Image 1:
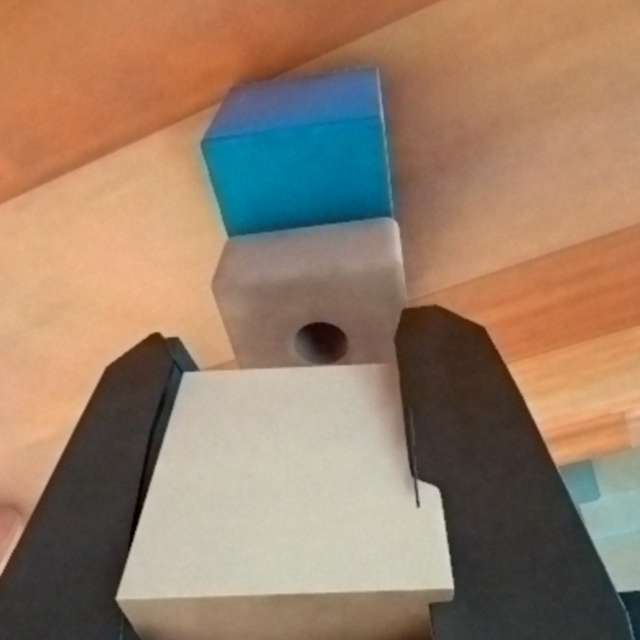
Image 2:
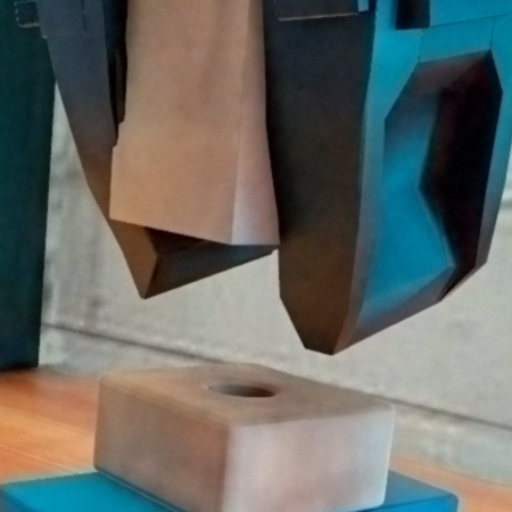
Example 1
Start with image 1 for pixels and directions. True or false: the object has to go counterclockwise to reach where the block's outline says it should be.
True.
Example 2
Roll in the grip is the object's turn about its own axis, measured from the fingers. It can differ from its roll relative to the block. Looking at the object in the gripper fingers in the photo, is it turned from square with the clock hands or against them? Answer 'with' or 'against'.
with
